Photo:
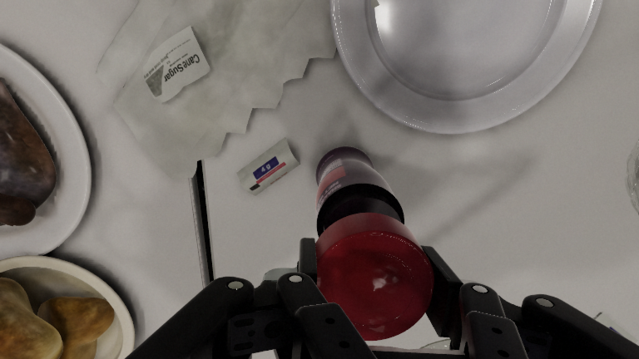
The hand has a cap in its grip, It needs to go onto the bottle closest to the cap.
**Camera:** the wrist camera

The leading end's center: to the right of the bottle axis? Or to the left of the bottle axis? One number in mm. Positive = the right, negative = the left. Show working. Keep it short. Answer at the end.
Leading end at (365, 264), bottle at (363, 234)
Gap along the axis ≈ 32.7 mm
Pushed straight on, it lands at (356, 231)
Its miss has a component of 5.6 px to the left
Scale that way ≈ 1.88 px/mm
Offset = 5.6 / 1.88 = 3.0 mm
Final answer: -3.0
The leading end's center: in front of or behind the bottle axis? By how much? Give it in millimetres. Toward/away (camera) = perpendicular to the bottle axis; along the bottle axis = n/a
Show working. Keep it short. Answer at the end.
Leading end at (365, 264), bottle at (363, 234)
Gap along the axis ≈ 32.7 mm
Pushed straight on, it lands at (356, 231)
Its miss has a component of 4.7 px toward the viewer
Scale that way ≈ 1.68 px/mm
Offset = 4.7 / 1.68 = 2.8 mm
Final answer: In front, 2.8 mm
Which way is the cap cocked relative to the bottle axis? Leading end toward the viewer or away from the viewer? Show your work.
If it were straight, the cap would be seen about 33° from end-on
It's seen about 30° from end-on
Its rear end leans 33 - 30 = 3° toward the viewer, so its leading end points away from the viewer
Final answer: Away
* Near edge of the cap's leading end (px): (351, 214)
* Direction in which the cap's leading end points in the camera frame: [-0.01, -0.26, 0.96]
